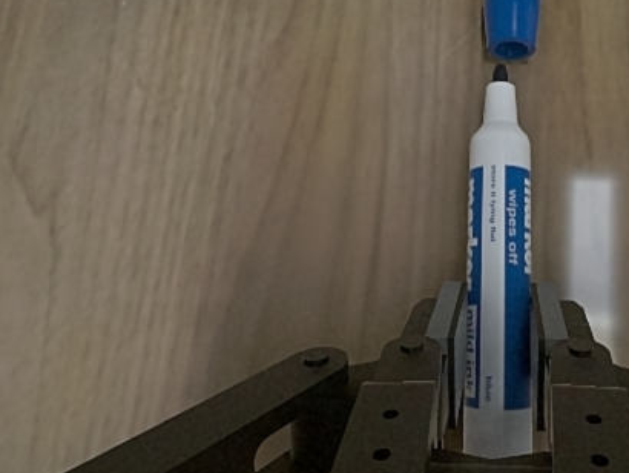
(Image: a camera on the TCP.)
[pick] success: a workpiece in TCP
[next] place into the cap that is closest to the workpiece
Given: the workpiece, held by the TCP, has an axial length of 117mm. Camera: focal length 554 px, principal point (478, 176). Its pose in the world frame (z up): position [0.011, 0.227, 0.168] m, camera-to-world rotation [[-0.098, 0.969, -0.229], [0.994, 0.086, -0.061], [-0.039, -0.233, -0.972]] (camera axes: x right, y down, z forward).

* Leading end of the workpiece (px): (498, 62)
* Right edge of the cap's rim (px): (528, 50)
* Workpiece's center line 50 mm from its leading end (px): (497, 219)
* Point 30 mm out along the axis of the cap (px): (509, 142)
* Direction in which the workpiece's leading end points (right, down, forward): [0.02, -0.97, 0.25]
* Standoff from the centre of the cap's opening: 2.9 mm
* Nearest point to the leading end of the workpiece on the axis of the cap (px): (511, 58)
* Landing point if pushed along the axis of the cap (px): (499, 53)
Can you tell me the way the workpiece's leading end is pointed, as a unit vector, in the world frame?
[-1.00, -0.08, -0.02]
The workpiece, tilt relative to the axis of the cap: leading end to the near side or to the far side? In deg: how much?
Far side, 1°
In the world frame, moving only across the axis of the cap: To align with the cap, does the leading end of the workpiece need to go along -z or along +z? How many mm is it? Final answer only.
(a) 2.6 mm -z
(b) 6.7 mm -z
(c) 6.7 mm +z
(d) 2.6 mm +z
d
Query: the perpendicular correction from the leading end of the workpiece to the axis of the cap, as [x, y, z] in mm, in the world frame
[-0.3, 3.8, 2.6]
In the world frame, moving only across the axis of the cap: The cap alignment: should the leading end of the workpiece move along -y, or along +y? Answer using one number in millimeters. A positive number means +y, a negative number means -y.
3.8
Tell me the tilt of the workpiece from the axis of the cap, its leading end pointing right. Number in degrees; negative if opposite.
-1
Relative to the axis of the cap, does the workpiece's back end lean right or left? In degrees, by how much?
Right, 1°
